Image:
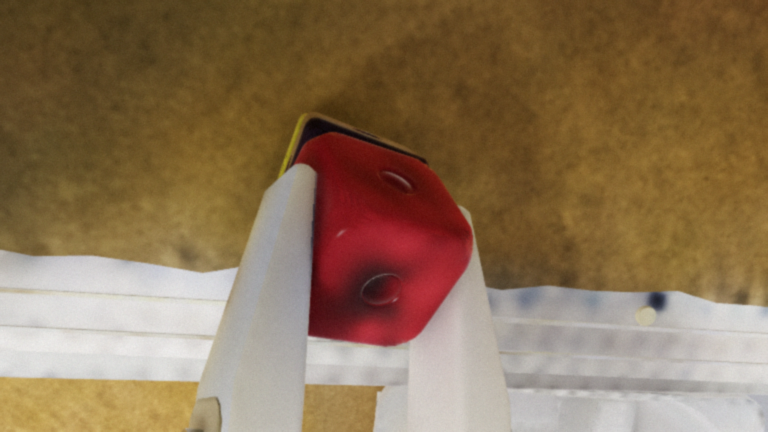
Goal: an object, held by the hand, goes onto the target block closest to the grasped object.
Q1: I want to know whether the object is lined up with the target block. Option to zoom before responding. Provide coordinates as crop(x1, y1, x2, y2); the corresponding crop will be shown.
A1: crop(150, 0, 510, 360)
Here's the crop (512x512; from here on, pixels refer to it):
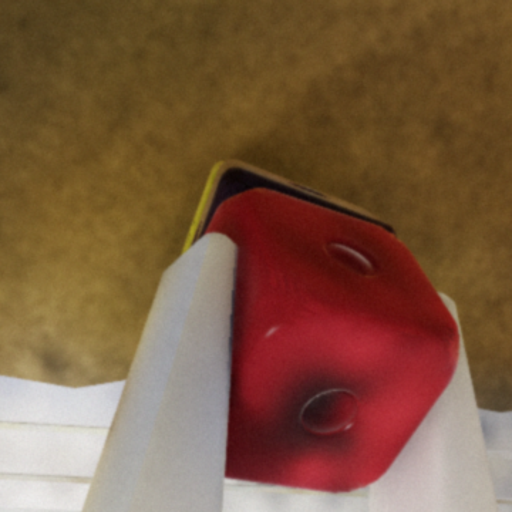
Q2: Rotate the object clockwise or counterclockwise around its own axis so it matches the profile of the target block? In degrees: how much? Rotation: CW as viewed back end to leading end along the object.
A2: Counterclockwise, 2°
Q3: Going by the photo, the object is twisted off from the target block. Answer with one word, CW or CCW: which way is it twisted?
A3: CW
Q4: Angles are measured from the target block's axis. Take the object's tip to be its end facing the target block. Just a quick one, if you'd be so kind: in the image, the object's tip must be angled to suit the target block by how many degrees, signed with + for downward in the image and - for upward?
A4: +25°
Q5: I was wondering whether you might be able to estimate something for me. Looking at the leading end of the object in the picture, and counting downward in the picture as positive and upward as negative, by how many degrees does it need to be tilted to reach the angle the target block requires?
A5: +25°
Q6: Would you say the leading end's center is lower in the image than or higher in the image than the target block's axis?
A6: Higher
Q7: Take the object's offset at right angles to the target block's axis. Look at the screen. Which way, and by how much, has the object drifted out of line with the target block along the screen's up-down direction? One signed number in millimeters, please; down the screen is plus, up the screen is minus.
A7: -4 mm
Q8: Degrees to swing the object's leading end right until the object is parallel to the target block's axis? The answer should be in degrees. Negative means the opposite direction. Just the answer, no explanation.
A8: 9
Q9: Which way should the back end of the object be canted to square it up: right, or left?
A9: It should be canted left.
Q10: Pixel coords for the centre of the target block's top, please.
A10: (283, 288)
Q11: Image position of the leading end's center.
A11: (277, 281)
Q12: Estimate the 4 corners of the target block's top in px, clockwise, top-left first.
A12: (228, 168), (400, 234), (334, 399), (165, 342)
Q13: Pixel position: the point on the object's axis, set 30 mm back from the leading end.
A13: (325, 400)
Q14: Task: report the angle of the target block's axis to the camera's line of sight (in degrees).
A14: 12°
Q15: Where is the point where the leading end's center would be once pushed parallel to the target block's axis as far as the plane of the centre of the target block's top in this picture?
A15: (273, 269)
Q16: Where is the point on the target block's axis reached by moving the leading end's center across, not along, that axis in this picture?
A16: (288, 301)
